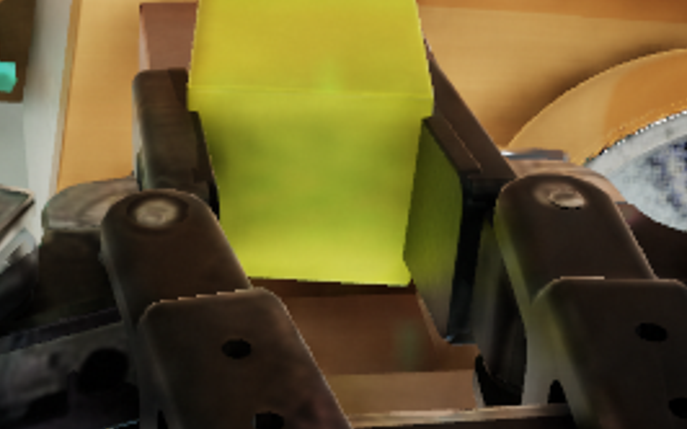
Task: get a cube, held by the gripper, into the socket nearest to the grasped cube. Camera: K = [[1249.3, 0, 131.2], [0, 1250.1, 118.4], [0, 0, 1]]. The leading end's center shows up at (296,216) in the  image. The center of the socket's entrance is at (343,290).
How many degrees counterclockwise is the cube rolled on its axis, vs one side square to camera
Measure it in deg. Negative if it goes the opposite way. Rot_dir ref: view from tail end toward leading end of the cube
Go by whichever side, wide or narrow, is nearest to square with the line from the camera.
+2
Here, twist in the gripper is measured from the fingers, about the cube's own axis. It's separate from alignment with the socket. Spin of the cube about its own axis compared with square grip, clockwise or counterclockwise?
clockwise
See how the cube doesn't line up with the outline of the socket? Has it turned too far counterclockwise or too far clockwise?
clockwise
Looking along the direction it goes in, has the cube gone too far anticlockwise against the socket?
No
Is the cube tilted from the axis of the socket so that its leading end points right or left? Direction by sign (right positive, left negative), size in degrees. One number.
+1
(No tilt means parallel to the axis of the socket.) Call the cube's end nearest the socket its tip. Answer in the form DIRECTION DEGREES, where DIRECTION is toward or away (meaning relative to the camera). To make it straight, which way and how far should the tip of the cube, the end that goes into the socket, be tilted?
away 2
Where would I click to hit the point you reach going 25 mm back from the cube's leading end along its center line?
(306,64)
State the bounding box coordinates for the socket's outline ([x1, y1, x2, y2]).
[215, 214, 491, 379]
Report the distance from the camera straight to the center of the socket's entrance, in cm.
18.9 cm
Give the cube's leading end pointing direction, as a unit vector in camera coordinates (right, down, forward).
[0.02, 0.84, 0.54]
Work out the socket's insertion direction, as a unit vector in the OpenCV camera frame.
[0.00, 0.82, 0.57]
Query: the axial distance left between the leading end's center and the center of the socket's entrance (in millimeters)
13 mm
